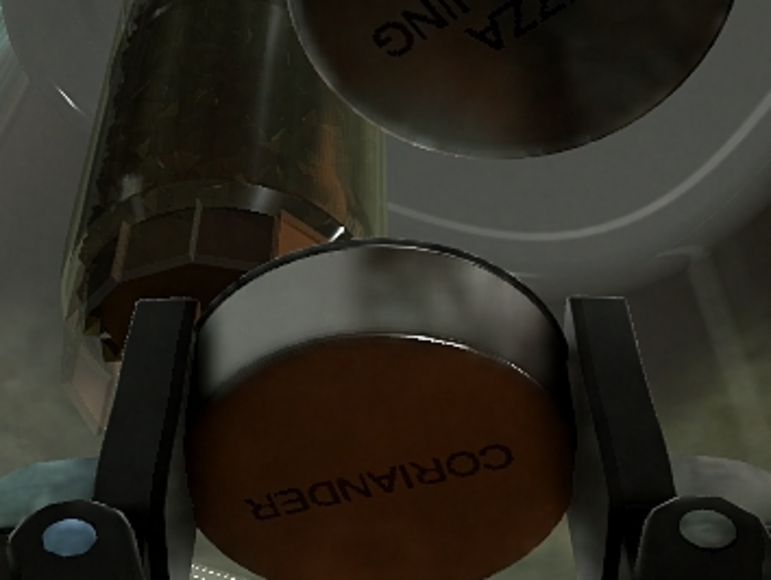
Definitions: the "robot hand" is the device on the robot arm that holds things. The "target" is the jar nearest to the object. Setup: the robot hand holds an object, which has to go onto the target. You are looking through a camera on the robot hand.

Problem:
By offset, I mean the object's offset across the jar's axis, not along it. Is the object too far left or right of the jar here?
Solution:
right
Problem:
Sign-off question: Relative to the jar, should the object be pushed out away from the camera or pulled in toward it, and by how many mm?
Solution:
Out away from the camera, 6.6 mm
